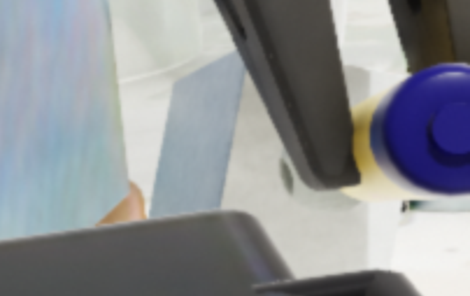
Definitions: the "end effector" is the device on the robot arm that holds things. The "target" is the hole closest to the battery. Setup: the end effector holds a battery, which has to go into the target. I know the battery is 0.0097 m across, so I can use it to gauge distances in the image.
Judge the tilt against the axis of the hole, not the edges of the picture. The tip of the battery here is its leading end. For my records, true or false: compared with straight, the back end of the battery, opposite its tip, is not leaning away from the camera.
True

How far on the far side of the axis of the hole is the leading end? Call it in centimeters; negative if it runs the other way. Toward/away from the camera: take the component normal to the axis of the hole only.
-0.31

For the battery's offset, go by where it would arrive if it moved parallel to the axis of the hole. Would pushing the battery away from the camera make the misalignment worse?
No
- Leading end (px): (374, 152)
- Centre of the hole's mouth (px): (327, 166)
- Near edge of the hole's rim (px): (281, 178)
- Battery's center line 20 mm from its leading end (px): (408, 143)
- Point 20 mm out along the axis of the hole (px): (405, 148)
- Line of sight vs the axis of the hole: 22 degrees
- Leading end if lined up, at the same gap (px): (405, 148)
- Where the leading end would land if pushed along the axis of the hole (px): (300, 170)
